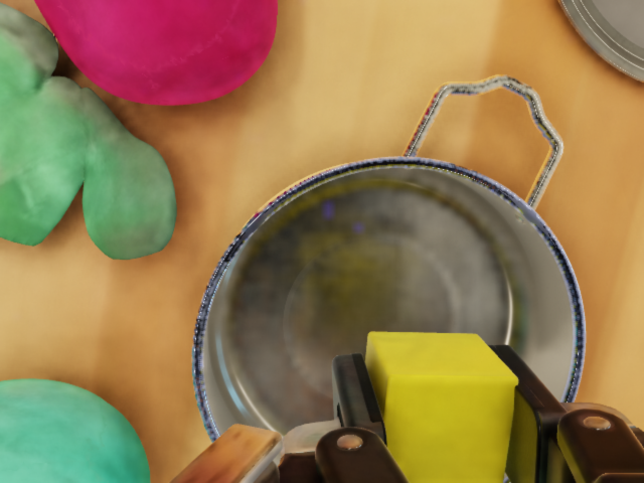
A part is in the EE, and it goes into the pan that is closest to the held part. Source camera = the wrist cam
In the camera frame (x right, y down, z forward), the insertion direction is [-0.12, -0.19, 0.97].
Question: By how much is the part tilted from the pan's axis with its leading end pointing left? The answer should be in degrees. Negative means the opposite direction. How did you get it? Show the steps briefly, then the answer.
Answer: Leading end at [416, 387]
30 mm back along its center line: [455, 444]
If it were straight, that would be at [454, 446]
The difference has a component of 1.3 px right
At about 4.83 px/mm, that's 1.3 / 4.83 = 0.3 mm
Its tail end leans asin(0.3 / 30) = 1° that way, so its leading end points left
Final answer: 1
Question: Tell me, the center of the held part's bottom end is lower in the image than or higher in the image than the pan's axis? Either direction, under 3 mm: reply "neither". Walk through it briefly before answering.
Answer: Leading end at [416, 387], pan at [395, 358]
Gap along the axis ≈ 4.0 mm
Pushed straight in, it lands at [412, 381]
Its miss has a component of 23.7 px down in the image
Scale that way ≈ 3.83 px/mm
Offset = 23.7 / 3.83 = 6.2 mm
Final answer: Lower
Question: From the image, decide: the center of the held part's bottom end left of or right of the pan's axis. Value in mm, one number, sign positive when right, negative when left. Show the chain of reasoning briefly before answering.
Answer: Leading end at [416, 387], pan at [395, 358]
Gap along the axis ≈ 4.0 mm
Pushed straight in, it lands at [412, 381]
Its miss has a component of 17.5 px right
Scale that way ≈ 3.96 px/mm
Offset = 17.5 / 3.96 = 4.4 mm
Final answer: 4.4
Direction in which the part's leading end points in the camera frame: [-0.13, -0.18, 0.98]
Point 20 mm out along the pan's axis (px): [415, 390]
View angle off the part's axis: 27°
